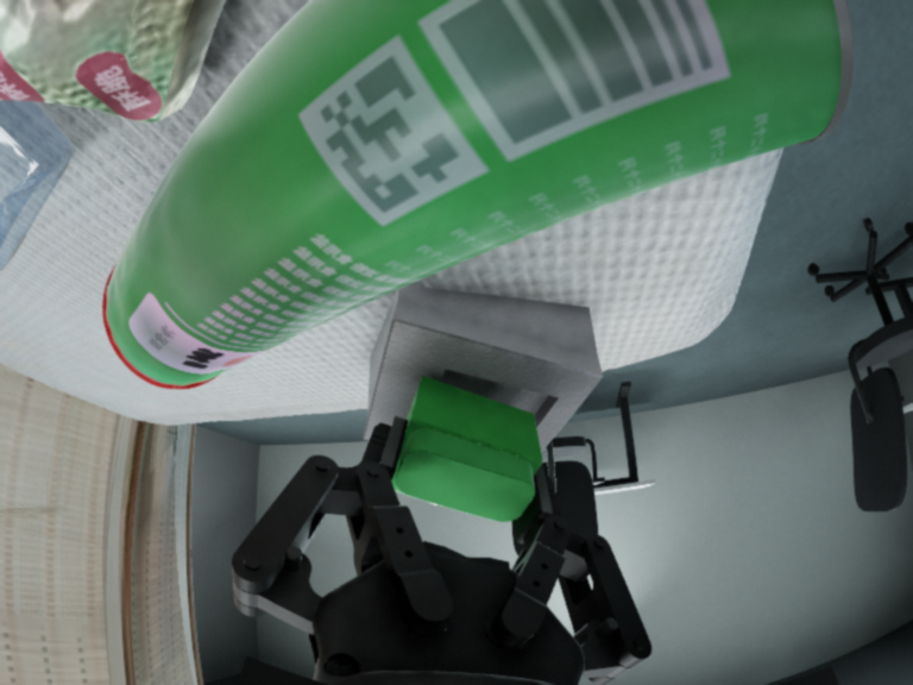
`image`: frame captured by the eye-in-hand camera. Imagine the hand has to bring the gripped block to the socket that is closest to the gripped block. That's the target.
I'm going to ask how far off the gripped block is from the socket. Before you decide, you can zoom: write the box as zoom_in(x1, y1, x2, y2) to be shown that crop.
zoom_in(310, 290, 620, 600)
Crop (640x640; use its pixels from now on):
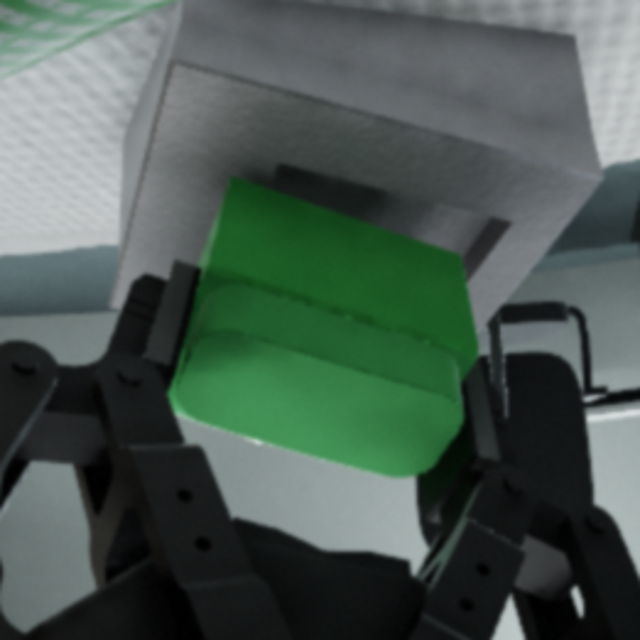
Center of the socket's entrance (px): (358, 264)
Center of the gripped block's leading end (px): (307, 305)
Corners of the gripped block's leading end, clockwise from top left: (231, 175), (461, 254), (371, 411), (166, 347)
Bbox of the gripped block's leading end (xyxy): [166, 175, 461, 411]
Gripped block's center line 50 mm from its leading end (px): (296, 444)
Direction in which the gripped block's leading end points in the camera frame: [0.05, -0.40, 0.92]
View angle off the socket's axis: 52°
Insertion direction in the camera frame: [0.06, -0.66, 0.75]
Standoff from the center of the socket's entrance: 14 mm
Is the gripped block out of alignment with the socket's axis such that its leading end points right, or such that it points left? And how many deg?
0°
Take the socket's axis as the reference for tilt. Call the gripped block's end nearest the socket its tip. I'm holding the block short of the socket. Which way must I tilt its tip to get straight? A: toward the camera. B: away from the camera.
A
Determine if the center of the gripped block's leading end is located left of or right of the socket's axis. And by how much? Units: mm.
Left, 13 mm
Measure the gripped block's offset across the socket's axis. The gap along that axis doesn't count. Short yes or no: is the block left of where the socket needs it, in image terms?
Yes
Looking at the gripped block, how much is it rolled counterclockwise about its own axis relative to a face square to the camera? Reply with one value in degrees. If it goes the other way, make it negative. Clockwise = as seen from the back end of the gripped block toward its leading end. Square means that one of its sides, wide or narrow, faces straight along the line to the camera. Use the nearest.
-17
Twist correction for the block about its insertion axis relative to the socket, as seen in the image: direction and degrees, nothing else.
counterclockwise 2°
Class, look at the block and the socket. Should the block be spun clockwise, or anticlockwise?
anticlockwise
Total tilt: 18°
